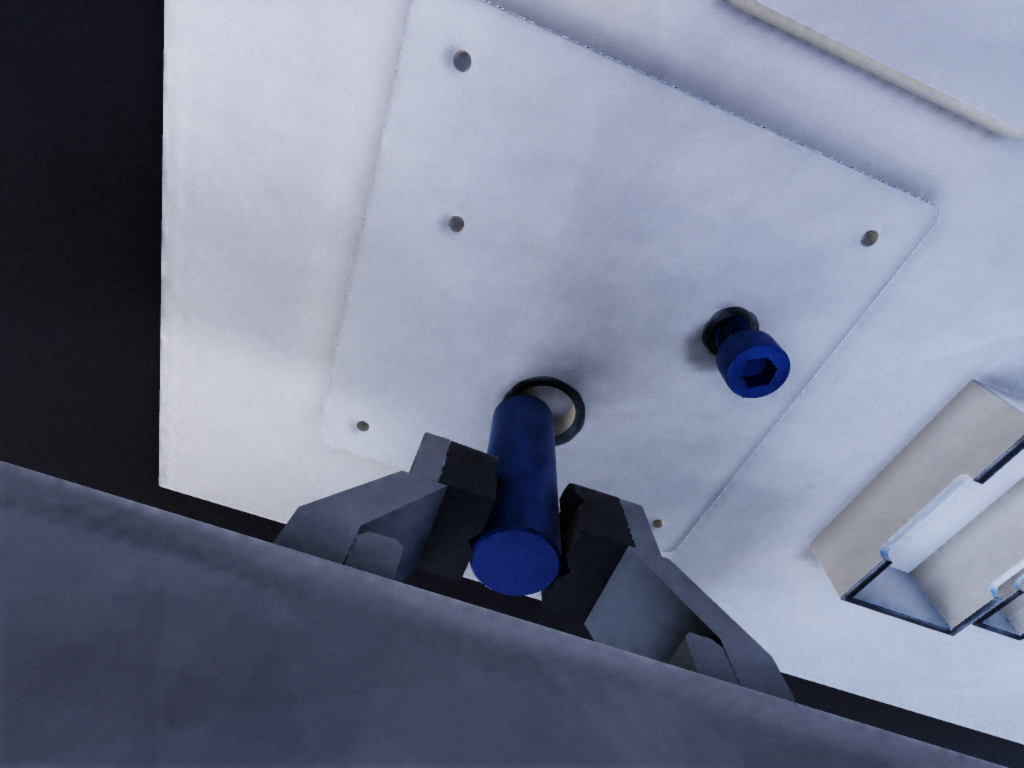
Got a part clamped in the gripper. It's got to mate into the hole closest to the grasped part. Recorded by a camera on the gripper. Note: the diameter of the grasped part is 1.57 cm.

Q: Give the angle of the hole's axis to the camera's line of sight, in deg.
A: 34°
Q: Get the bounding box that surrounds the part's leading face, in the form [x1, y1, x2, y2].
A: [492, 393, 553, 446]
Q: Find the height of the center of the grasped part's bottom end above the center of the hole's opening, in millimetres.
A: 3.5 mm
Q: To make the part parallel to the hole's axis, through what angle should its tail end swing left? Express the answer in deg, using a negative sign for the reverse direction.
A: 1
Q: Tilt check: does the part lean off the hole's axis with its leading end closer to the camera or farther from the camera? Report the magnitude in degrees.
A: farther, 5°
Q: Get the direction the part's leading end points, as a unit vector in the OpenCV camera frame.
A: [0.04, -0.43, 0.90]
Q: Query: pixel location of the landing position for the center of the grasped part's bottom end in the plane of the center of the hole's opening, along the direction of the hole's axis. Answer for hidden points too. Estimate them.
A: x=523, y=413
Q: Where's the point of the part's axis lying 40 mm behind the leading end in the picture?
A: x=517, y=527
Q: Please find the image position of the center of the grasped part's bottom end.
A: x=523, y=420
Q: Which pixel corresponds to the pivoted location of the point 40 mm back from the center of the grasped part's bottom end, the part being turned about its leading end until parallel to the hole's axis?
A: x=514, y=540
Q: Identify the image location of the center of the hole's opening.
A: x=542, y=413
